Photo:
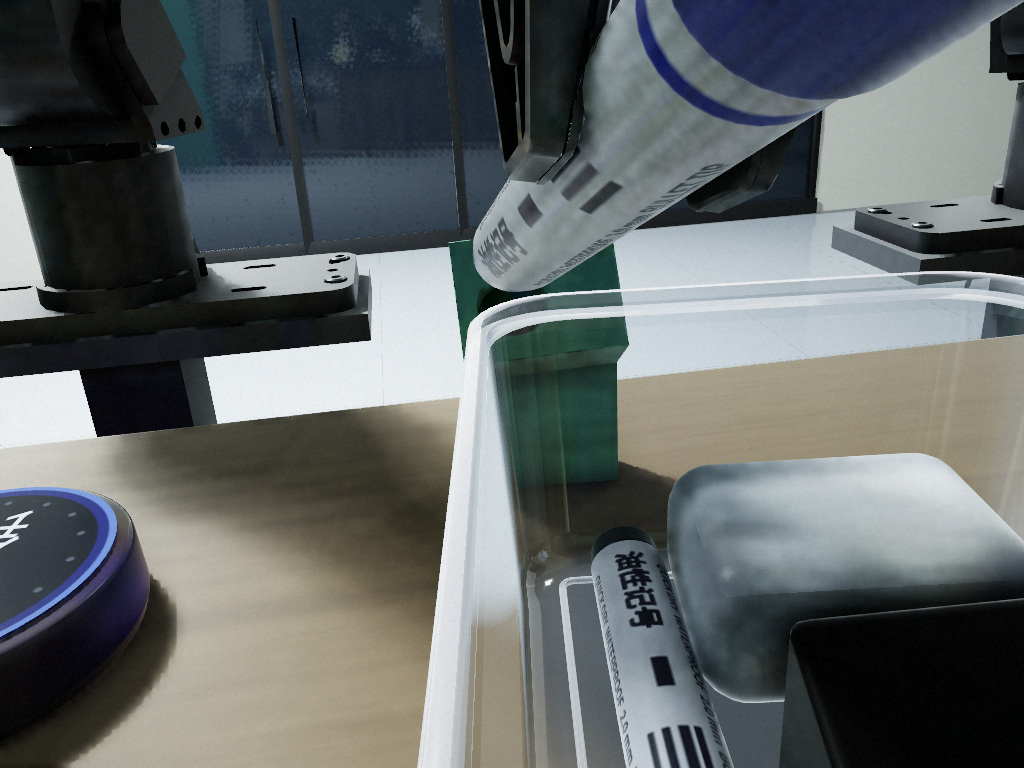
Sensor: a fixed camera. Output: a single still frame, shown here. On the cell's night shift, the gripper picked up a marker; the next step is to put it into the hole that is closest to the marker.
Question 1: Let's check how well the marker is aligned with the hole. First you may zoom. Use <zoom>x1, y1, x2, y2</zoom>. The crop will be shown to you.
<zoom>260, 30, 650, 420</zoom>
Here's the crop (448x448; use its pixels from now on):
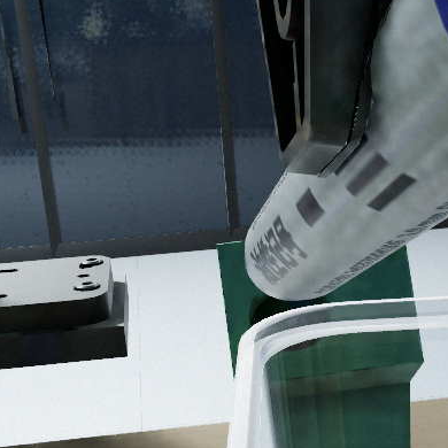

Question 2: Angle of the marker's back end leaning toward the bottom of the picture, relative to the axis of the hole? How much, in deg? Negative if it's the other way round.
6

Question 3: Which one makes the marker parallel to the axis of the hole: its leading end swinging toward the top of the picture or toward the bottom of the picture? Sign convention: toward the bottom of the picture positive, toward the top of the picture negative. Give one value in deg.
6

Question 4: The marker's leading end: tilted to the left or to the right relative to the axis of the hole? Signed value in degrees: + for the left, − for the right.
11

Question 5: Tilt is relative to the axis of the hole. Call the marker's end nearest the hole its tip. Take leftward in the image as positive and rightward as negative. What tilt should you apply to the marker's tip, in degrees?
-11°

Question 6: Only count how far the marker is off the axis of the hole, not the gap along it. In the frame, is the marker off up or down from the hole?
down

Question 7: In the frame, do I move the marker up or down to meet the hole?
up

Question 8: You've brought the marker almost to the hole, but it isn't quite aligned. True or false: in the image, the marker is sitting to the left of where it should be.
False

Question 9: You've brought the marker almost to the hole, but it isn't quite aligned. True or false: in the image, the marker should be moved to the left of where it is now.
True
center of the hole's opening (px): [289, 314]
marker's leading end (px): [290, 259]
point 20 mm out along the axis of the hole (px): [288, 291]

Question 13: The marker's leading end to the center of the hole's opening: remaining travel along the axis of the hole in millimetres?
Can't tell exactly from nearly end-on: roughly 42 to 64 mm. A look from the side would help.
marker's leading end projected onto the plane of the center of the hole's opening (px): [293, 328]
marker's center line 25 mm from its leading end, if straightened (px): [289, 207]
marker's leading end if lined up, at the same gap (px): [286, 240]
